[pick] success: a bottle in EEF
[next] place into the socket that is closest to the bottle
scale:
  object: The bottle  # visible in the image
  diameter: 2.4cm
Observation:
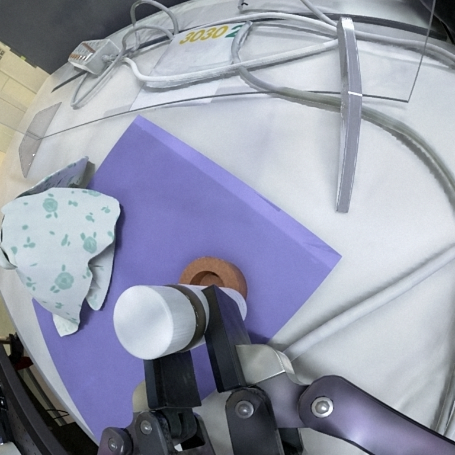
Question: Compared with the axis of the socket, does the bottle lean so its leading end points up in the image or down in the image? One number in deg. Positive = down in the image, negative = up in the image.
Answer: +1
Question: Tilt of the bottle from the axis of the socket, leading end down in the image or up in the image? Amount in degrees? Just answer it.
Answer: down, 1°
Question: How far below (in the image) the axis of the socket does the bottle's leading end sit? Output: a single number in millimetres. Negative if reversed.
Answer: +12
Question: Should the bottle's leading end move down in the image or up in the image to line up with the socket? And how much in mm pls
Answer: up, 12 mm
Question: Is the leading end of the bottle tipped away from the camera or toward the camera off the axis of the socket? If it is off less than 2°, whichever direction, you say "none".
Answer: away
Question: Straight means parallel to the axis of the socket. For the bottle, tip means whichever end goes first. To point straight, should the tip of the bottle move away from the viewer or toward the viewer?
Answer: toward
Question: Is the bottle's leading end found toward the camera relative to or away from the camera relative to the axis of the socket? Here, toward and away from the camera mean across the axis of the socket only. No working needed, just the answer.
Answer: toward
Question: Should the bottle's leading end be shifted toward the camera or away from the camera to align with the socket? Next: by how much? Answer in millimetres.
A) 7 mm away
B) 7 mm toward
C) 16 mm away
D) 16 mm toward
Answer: C
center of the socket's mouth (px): (206, 290)
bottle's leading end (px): (227, 308)
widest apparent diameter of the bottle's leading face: 41 px
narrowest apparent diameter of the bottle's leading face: 39 px
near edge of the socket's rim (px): (224, 288)
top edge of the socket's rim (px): (204, 270)
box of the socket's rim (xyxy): [188, 270, 225, 310]
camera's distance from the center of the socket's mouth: 14.7 cm
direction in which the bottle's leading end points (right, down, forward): [0.31, 0.26, 0.92]
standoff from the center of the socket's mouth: 7 mm
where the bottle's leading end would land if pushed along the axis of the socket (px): (231, 307)
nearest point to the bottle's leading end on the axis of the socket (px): (200, 290)
